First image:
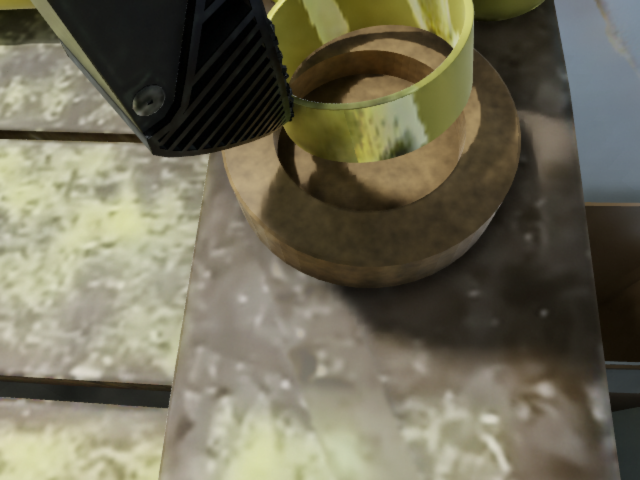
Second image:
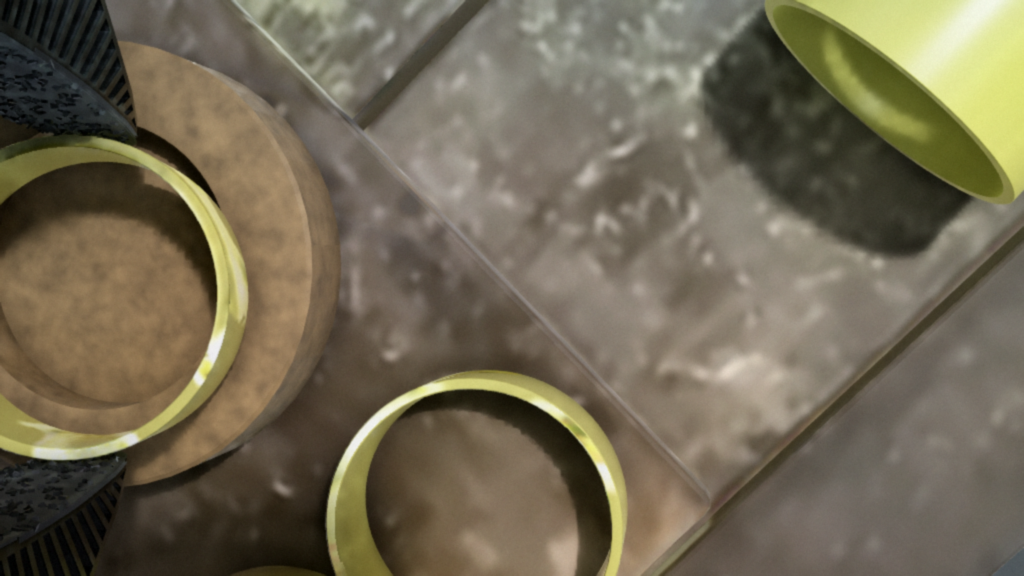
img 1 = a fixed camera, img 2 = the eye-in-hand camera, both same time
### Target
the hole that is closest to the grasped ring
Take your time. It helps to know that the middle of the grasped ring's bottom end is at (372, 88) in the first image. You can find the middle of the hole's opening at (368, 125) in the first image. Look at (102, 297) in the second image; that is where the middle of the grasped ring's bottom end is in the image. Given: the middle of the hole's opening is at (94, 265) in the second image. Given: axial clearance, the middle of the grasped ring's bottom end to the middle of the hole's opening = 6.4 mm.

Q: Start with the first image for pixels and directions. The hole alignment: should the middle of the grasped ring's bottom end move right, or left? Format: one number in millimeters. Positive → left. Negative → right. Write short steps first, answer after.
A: Leading end at (372, 88), hole at (368, 125)
Gap along the axis ≈ 6.4 mm
Pushed straight in, it lands at (371, 102)
Its miss has a component of 1.3 px right
Scale that way ≈ 3.63 px/mm
Offset = 1.3 / 3.63 = 0.4 mm
Answer: 0.4

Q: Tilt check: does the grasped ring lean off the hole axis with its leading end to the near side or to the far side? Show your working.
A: Leading end at (372, 88)
20 mm back along its center line: (360, 26)
If it were straight, that would be at (376, 32)
The difference has a component of 7.5 px to the far side
At about 3.32 px/mm, that's 7.5 / 3.32 = 2.3 mm
Its tail end leans asin(2.3 / 20) = 7° that way, so its leading end points to the near side
Answer: Near side

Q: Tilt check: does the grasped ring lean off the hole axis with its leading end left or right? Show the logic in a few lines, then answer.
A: Leading end at (372, 88)
20 mm back along its center line: (360, 26)
If it were straight, that would be at (376, 32)
The difference has a component of 16.4 px left
At about 4.28 px/mm, that's 16.4 / 4.28 = 3.8 mm
Its tail end leans asin(3.8 / 20) = 11° that way, so its leading end points right
Answer: Right

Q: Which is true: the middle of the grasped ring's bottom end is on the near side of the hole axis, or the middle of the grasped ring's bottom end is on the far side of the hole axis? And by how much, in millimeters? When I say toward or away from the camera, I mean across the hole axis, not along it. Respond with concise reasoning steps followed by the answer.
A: The first image: leading end at (372, 88), hole at (368, 125)
The second image: leading end at (102, 297), hole at (94, 265)
Let g be the gap along the axis, d the offset away from the first image's camera, and s the offset to the right in the first image
s ≈ 0.4 mm
In the first image it looks 9.8 mm out along the axis: 0.57 g + 0.82 d = 9.8
In the second image it looks -1.1 mm out along the axis: 0.47 g - 0.59 d + 0.65 s = -1.1
Solving: g = 6.5 mm, d = 7.5 mm
Answer: Far side, 7.5 mm
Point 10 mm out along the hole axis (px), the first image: (370, 102)
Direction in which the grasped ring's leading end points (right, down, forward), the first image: [0.23, 0.49, 0.84]
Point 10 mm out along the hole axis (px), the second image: (65, 265)
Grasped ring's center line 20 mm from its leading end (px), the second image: (67, 296)
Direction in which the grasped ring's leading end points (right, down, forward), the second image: [-0.07, 0.02, 1.00]
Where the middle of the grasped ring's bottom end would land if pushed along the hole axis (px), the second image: (119, 296)
